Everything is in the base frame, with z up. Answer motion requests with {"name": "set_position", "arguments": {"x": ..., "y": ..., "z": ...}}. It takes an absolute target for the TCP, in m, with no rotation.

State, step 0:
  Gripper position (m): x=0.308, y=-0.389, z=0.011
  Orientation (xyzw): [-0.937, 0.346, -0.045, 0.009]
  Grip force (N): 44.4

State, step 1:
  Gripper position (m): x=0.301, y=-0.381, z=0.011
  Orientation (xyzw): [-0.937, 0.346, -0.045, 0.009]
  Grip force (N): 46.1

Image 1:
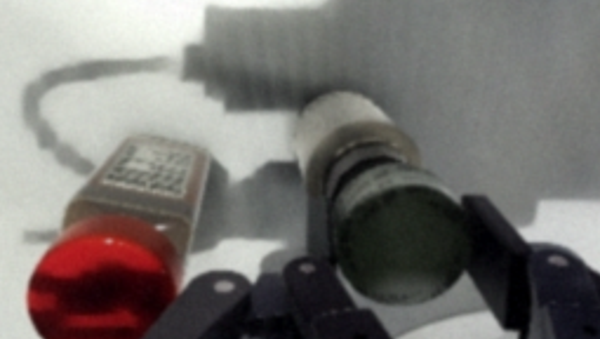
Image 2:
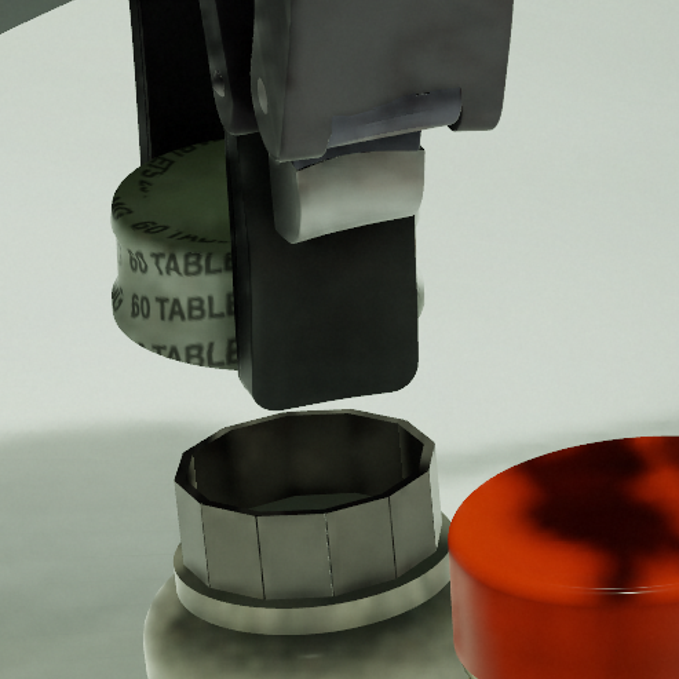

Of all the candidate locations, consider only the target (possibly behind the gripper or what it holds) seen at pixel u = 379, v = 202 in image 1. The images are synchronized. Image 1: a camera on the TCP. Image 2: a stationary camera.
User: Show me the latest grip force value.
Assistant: 46.1 N
